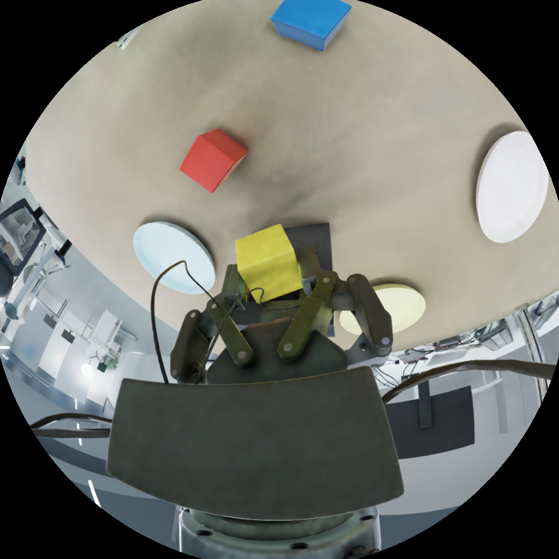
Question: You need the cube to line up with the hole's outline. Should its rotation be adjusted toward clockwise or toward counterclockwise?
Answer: It should be adjusted toward clockwise.
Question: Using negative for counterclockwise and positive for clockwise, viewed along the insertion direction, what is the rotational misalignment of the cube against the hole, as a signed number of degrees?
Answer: -22°
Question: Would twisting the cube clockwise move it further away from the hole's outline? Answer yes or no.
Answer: No
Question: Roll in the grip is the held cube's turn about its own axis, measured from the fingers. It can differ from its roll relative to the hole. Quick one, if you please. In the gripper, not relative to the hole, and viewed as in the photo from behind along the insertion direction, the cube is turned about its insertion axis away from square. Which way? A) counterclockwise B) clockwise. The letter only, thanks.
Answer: A
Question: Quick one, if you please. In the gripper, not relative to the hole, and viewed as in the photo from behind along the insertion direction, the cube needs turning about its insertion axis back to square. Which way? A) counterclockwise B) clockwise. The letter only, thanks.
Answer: B
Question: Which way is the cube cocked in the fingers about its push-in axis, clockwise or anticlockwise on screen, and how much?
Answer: anticlockwise, 10°
